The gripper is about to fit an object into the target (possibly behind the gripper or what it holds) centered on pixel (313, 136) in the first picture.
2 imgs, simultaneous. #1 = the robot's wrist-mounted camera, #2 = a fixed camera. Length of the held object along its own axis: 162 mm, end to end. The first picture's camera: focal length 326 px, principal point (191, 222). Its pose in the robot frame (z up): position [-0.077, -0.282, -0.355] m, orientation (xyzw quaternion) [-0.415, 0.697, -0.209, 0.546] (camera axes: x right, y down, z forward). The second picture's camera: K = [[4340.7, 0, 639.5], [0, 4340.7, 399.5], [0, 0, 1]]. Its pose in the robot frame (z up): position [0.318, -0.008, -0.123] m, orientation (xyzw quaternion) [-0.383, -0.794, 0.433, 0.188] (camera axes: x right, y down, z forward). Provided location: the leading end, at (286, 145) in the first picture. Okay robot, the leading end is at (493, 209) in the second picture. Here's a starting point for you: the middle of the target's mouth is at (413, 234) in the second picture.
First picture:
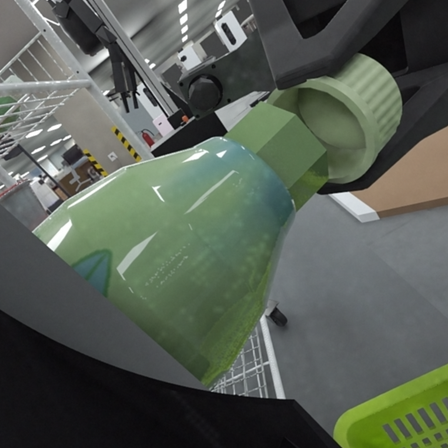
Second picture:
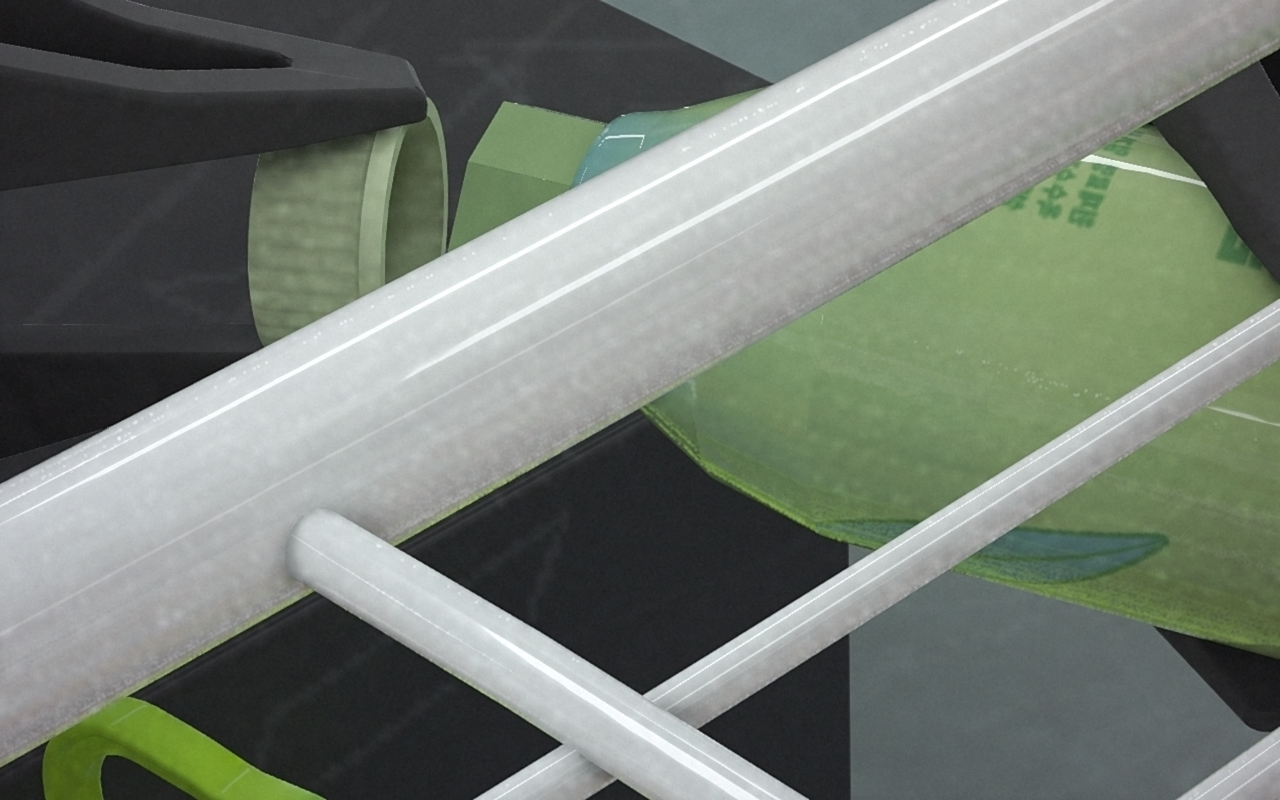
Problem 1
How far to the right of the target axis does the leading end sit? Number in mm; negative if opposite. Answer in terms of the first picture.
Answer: -3.5
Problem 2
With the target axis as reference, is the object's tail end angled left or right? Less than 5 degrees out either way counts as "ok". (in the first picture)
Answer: ok
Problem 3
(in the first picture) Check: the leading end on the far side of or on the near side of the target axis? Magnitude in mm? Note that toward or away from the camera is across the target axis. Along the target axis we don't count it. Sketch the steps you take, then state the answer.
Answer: The first picture: leading end at (286, 145), target at (313, 136)
The second picture: leading end at (493, 209), target at (413, 234)
Let g be the gap along the axis, d the offset away from the first picture's camera, and s the offset to the right in the first picture
s ≈ -3.5 mm
In the first picture it looks 5.7 mm out along the axis: 0.75 g + 0.67 d + 0.02 s = 5.7
In the second picture it looks 8.9 mm out along the axis: 0.97 g - 0.13 d + 0.19 s = 8.9
Solving: g = 9.6 mm, d = -2.1 mm
Final answer: near side, 2.1 mm
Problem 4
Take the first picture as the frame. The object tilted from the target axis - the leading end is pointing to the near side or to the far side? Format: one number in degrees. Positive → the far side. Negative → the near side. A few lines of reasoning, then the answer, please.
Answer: If it were straight, the object would be seen about 52° from end-on
It's seen about 64° from end-on
Its tail end leans 64 - 52 = 12° to the far side, so its leading end points to the near side
Final answer: -12
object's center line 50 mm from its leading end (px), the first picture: (143, 287)
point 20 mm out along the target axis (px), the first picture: (268, 183)
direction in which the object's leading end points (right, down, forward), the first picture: [0.71, -0.70, 0.11]
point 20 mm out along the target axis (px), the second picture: (583, 248)
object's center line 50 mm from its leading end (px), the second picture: (905, 313)
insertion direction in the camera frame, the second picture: [-0.98, -0.09, 0.17]
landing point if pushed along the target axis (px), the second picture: (412, 203)
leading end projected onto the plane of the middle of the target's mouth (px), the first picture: (307, 123)
